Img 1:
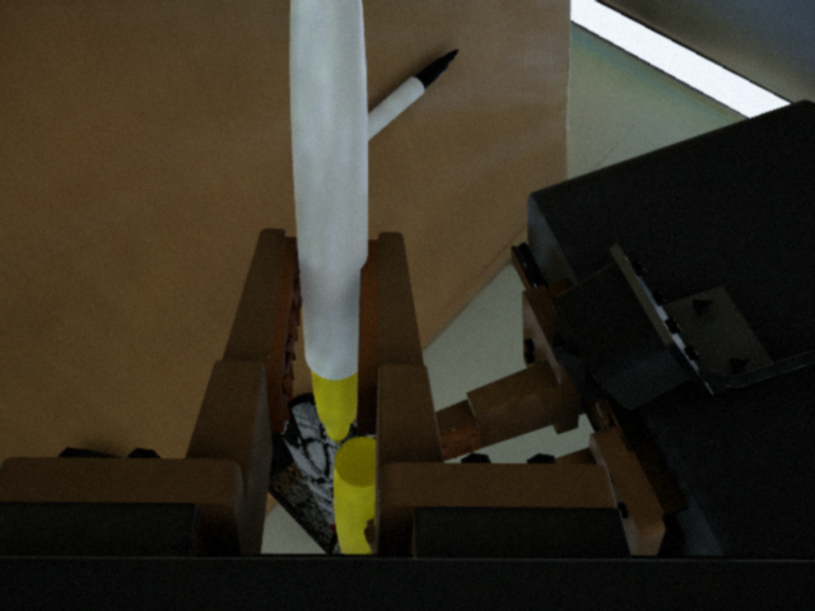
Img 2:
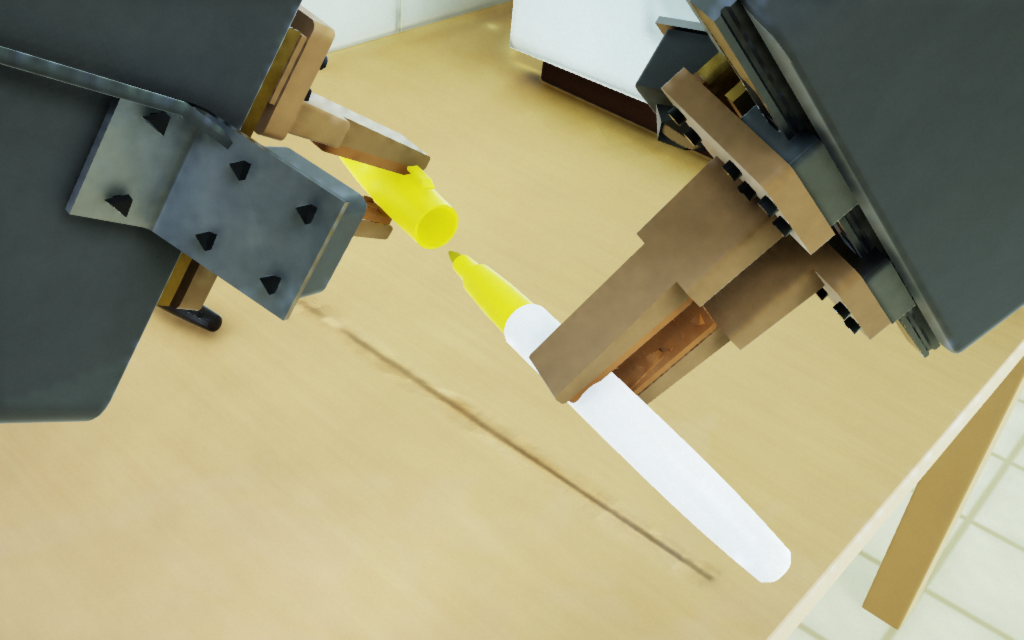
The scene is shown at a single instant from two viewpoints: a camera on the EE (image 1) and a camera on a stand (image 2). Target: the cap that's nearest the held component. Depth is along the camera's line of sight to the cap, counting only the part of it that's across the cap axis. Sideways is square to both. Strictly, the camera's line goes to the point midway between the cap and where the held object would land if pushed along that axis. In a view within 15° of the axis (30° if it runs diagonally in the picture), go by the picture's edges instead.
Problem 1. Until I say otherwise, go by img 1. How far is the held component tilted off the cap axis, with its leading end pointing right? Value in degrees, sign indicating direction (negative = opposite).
0.4

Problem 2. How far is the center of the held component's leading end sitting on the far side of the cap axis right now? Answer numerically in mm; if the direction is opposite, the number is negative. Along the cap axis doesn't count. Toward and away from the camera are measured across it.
2.9

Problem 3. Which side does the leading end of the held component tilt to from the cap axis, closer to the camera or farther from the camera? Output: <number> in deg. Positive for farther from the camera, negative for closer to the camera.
0.4

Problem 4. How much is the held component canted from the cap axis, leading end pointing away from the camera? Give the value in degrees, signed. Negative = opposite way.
0.4

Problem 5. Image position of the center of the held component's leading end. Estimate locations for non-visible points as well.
(337, 442)

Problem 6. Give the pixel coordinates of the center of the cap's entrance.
(362, 461)

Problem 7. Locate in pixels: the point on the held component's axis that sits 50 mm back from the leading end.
(334, 314)

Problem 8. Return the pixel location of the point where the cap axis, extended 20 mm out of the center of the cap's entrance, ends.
(364, 418)

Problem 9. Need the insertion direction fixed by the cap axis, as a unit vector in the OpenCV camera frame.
[-0.06, 0.61, 0.79]

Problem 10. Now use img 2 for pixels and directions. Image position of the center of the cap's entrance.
(436, 227)

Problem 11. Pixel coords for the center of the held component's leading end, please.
(449, 252)

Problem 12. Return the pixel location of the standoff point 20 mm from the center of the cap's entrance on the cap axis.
(475, 264)

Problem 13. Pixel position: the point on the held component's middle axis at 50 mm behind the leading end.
(556, 355)

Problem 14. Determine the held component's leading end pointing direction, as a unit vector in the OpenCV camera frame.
[-0.54, -0.52, 0.66]

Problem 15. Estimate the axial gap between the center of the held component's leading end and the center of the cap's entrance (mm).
3.8 mm

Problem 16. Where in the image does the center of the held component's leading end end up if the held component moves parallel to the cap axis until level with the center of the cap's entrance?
(442, 245)

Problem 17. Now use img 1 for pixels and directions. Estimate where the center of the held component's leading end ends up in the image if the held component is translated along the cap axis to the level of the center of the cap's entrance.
(338, 450)

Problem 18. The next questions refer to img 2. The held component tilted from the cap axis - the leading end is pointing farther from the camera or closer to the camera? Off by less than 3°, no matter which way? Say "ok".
ok

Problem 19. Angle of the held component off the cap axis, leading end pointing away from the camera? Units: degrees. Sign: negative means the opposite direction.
-0.4
